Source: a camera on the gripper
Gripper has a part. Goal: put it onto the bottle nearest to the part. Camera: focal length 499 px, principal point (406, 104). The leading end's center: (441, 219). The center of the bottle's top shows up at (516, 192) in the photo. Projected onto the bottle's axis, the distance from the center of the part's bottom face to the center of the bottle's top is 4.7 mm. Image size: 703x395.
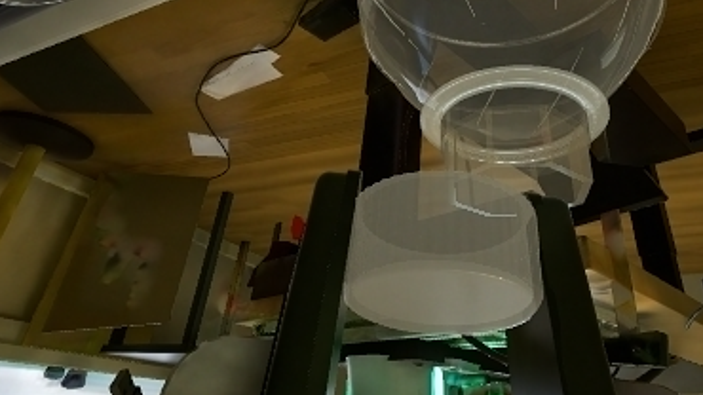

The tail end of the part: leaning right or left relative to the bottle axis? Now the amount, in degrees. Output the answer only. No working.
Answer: right, 1°

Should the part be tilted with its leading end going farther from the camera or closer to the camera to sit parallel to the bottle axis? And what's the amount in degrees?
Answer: closer, 8°

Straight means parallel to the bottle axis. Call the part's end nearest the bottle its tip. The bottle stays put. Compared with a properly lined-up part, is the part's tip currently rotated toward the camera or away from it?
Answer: The tip is rotated 8° away from the camera.

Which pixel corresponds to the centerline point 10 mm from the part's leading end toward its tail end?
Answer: (441, 282)

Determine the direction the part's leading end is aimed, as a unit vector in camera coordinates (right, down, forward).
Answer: [0.05, -0.76, 0.65]

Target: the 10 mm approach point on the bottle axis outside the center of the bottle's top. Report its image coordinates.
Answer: (520, 255)

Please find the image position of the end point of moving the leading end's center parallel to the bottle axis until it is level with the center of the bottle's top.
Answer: (442, 192)

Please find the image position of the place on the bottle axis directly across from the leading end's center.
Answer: (518, 221)
